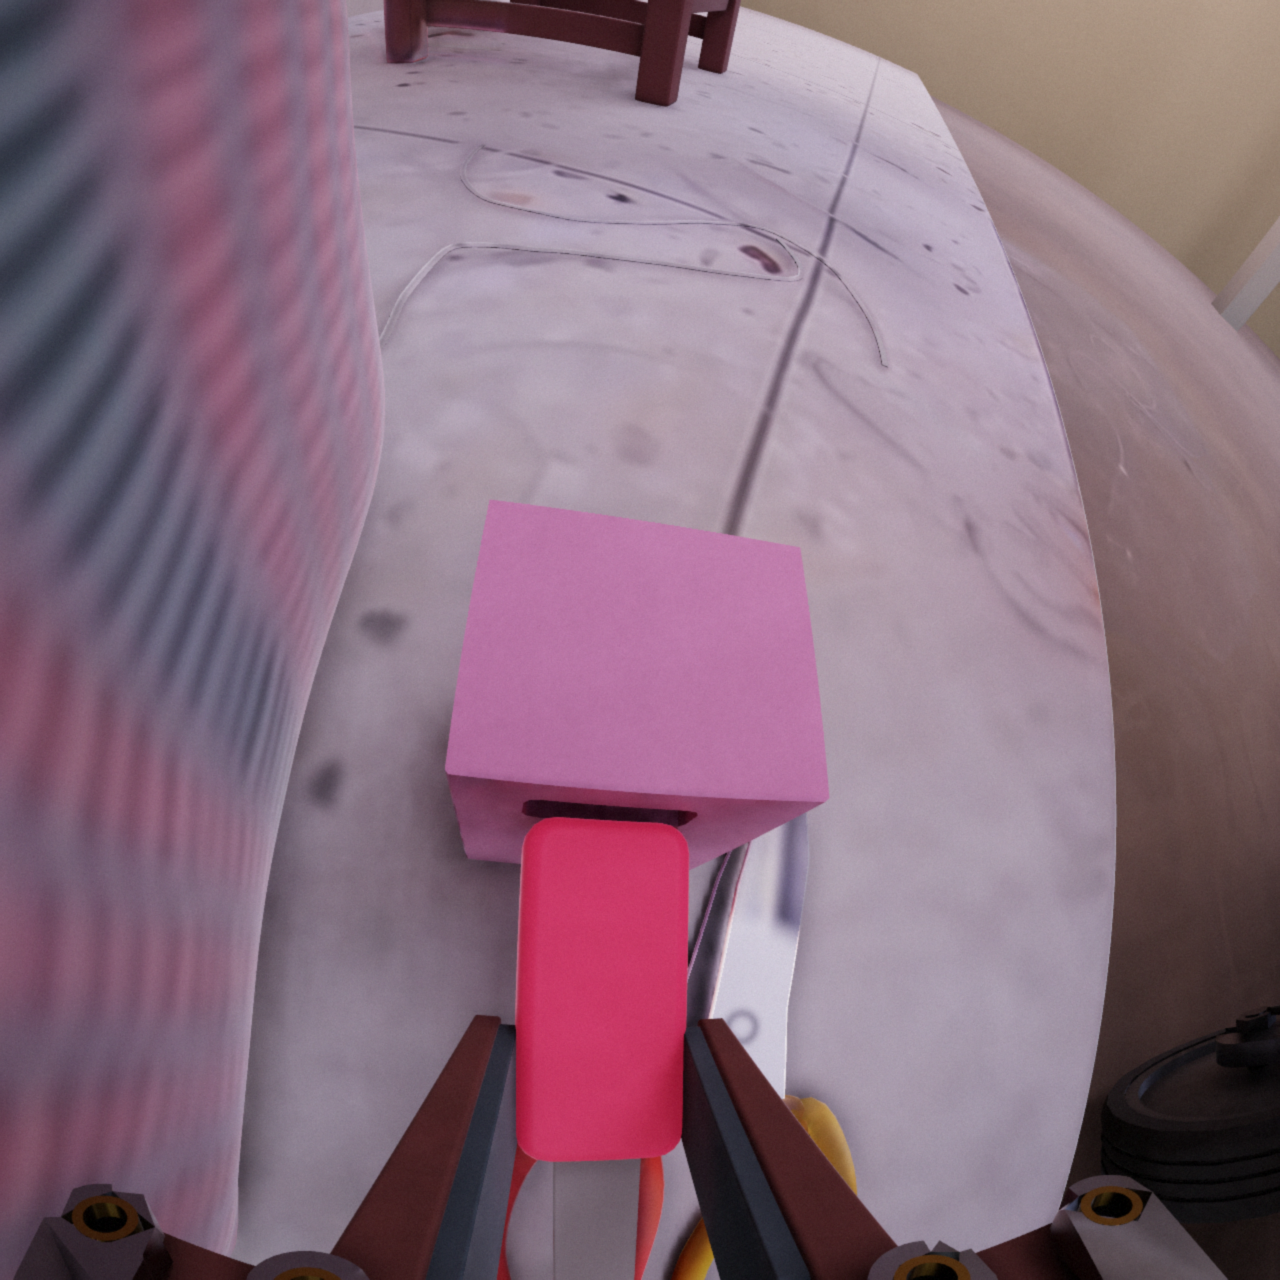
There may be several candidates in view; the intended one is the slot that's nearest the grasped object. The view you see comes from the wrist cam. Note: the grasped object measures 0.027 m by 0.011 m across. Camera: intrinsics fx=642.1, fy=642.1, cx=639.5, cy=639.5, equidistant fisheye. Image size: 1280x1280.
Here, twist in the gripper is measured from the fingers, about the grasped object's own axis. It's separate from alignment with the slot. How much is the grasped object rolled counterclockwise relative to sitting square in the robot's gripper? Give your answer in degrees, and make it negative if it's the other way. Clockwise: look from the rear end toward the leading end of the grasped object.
-9
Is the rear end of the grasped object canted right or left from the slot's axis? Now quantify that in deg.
0°
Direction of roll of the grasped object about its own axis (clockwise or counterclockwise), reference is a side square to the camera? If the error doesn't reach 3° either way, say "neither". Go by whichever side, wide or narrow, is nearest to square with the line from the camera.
Clockwise
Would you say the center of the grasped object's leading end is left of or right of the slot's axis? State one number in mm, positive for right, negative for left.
-0.4
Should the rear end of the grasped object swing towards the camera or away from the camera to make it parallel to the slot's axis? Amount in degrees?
6° towards
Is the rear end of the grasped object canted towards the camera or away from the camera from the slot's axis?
Away
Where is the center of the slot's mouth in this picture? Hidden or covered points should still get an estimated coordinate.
(608, 814)
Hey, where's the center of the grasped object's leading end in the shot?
(606, 822)
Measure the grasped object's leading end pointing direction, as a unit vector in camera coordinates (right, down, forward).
[0.02, -0.92, 0.38]
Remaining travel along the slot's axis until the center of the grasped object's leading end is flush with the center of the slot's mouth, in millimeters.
1.8 mm
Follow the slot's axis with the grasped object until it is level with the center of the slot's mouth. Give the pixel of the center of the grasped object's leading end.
(606, 811)
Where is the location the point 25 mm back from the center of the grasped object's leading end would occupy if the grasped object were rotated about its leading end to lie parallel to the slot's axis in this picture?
(601, 972)
